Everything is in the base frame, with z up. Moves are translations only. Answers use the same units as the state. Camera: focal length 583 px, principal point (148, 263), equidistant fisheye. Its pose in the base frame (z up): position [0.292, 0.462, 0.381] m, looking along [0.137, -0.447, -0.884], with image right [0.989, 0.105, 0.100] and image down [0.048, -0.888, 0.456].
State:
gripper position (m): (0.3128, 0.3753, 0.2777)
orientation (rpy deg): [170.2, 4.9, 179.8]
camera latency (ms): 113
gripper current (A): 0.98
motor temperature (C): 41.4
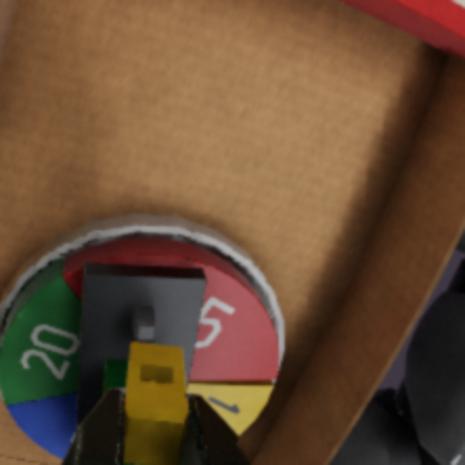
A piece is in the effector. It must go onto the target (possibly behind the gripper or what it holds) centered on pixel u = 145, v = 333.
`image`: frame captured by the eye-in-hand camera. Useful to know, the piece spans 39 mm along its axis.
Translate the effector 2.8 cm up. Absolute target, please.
(0.3128, 0.3753, 0.3057)
